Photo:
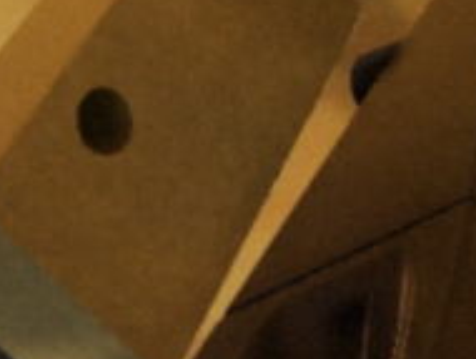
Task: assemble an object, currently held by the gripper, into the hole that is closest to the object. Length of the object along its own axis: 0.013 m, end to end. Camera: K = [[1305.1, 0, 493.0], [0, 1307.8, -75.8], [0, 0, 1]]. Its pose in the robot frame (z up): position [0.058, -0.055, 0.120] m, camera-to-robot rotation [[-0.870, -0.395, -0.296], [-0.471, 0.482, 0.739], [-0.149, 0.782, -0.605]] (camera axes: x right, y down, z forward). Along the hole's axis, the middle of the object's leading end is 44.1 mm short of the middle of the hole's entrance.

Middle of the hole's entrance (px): (105, 121)
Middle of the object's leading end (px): (372, 90)
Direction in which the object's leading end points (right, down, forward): [-0.82, 0.34, 0.46]
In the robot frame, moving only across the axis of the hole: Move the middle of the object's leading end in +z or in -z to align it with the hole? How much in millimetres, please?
-z, 5.3 mm
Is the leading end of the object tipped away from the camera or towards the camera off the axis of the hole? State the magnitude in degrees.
Towards, 4°
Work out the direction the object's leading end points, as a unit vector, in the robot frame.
[0.45, 0.89, 0.11]
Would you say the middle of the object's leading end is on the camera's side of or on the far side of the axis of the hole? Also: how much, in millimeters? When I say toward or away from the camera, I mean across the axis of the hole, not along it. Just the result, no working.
Camera's side, 3.7 mm
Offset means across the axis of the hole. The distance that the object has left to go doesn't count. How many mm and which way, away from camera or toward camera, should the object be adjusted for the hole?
3.7 mm away from the camera.
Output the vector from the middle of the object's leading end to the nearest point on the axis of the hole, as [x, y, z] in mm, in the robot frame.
[-0.4, 0.2, -5.3]
